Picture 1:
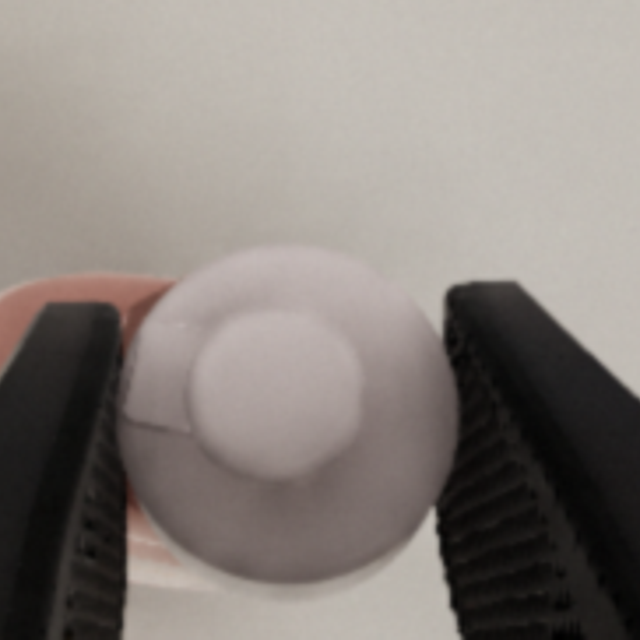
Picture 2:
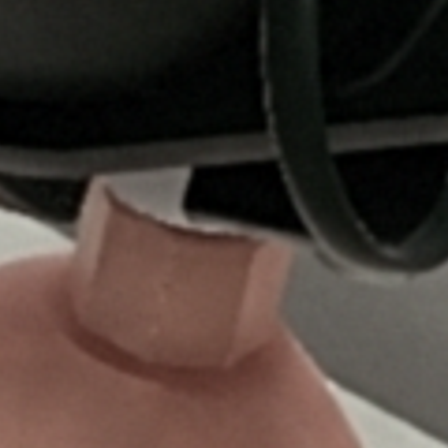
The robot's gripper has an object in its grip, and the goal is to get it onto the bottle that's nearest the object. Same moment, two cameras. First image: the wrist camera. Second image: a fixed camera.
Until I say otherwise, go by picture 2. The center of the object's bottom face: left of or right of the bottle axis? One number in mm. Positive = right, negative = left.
2.6
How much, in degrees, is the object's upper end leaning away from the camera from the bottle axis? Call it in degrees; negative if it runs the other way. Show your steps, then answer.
If it were straight, the object would be seen about 59° from end-on
It's seen about 66° from end-on
Its upper end leans 66 - 59 = 7° away from the camera, so its lower end points towards the camera
Answer: 7
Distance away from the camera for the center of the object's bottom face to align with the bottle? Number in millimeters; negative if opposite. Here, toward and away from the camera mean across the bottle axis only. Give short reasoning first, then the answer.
Picture 2: lower end at (230, 182), bottle at (199, 190)
Picture 1: lower end at (284, 443), bottle at (224, 376)
Let g be the gap along the axis, d the offset away from picture 2's camera, and s the offset to the right in picture 2
s ≈ 2.6 mm
In picture 2 it looks 1.5 mm out along the axis: 0.85 g + 0.52 d = 1.5
In picture 1 it looks 7.3 mm across the axis (right is positive): -0.83 d + 0.56 s = 7.3
Solving: g = 6.1 mm, d = -7.0 mm
Answer: 7.0
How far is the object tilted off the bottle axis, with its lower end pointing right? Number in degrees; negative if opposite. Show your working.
Lower end at (230, 182)
10 mm back along its center line: (238, 85)
If it were straight, that would be at (252, 93)
The difference has a component of 15.5 px left
At about 10.7 px/mm, that's 15.5 / 10.7 = 1.4 mm
Its upper end leans asin(1.4 / 10) = 8° that way, so its lower end points right
Answer: 8
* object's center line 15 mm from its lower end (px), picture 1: (287, 401)
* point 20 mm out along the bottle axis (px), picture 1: (263, 334)
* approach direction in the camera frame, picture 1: [-0.17, 0.31, 0.94]
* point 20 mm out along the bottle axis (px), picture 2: (243, 14)
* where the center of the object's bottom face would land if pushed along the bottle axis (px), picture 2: (216, 235)
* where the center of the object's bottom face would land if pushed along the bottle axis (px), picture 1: (271, 451)
